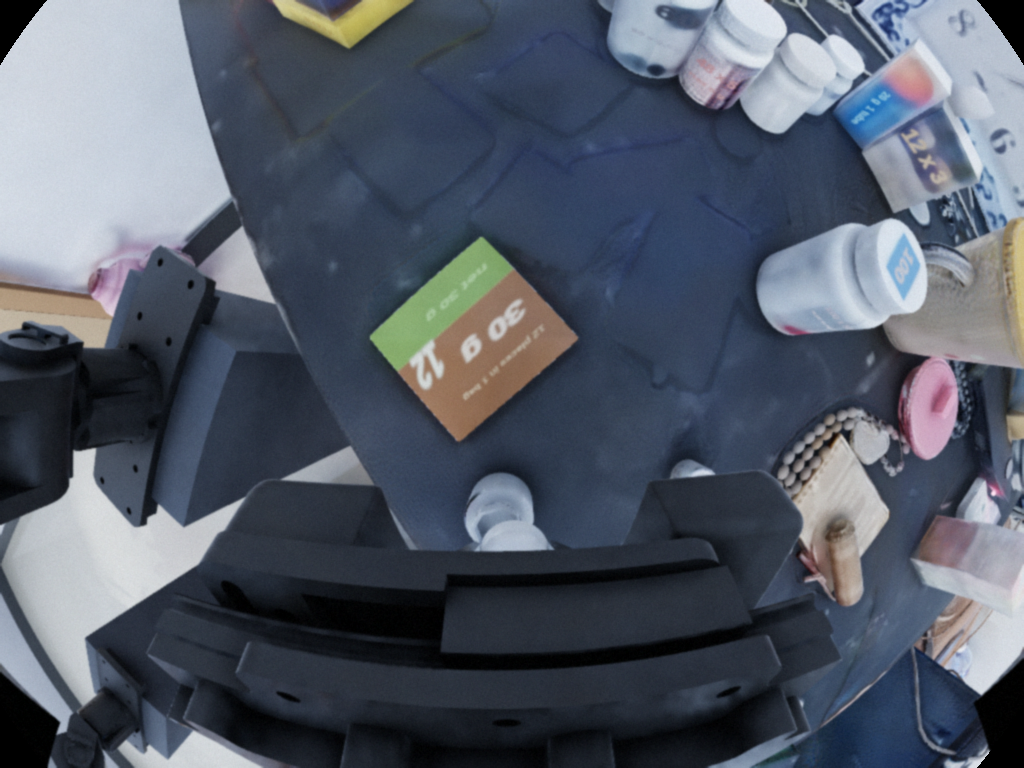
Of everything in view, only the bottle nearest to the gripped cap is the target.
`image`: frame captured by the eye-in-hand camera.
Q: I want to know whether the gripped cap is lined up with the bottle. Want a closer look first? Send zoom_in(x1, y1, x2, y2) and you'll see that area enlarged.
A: zoom_in(410, 470, 570, 630)
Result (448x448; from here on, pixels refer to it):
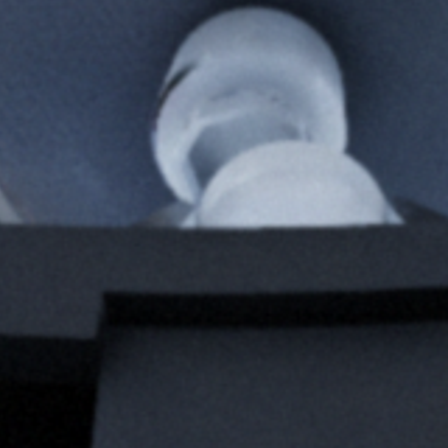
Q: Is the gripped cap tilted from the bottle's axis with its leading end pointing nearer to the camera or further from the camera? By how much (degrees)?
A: nearer, 1°
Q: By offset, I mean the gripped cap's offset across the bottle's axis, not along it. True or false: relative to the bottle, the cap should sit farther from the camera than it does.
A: False
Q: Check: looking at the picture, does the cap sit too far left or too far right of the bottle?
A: Too far right
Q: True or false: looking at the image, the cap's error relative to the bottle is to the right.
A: True
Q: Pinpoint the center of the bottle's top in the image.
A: [243, 172]
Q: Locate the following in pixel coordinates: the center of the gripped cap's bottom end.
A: [292, 223]
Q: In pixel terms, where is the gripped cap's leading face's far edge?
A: [287, 304]
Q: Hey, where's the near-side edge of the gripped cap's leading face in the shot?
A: [298, 137]
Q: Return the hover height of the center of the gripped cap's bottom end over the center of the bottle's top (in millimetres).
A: 13.3 mm
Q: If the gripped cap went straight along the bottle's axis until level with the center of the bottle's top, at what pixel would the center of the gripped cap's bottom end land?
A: [293, 187]
